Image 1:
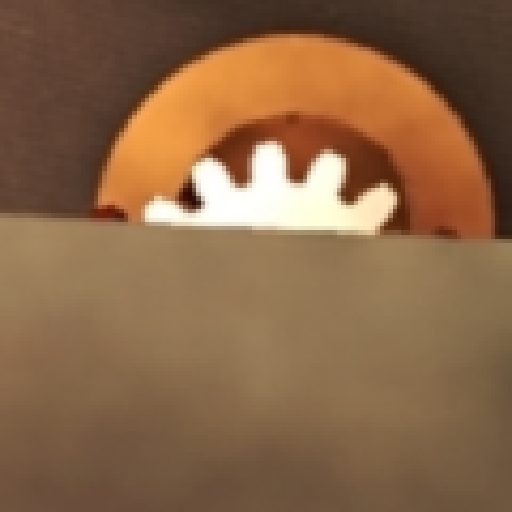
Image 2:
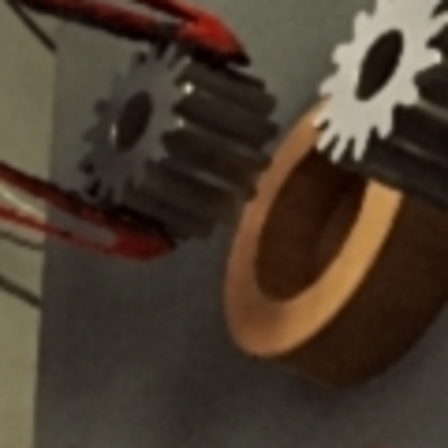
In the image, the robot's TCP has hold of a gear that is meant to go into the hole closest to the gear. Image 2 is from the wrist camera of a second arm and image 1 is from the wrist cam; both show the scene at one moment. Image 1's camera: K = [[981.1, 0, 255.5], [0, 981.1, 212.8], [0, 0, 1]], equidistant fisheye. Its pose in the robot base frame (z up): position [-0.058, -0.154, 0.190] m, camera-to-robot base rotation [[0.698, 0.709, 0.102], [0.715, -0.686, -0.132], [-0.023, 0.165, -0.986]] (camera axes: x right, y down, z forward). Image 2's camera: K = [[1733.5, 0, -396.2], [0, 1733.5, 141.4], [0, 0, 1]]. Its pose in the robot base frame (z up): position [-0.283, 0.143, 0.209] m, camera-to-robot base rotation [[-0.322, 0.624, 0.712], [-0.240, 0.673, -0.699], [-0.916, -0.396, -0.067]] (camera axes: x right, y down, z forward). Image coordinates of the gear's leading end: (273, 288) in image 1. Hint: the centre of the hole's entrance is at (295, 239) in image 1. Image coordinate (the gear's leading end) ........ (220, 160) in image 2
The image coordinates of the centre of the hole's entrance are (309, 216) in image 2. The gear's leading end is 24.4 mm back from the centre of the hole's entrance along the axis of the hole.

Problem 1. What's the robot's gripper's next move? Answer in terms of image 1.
Swing the gear's tail end 8.5° down in the image, pivoting on its leading end. Shift the gear 4 mm right and 3 mm up in the image. Then guide it straight in.
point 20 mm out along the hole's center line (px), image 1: (297, 263)
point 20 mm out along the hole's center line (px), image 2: (235, 182)
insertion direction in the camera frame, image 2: [0.92, 0.40, 0.07]
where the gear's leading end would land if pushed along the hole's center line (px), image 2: (310, 200)
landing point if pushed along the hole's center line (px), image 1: (274, 255)

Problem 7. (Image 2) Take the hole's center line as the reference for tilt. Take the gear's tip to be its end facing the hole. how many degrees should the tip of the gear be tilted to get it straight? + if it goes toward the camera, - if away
+8.6°
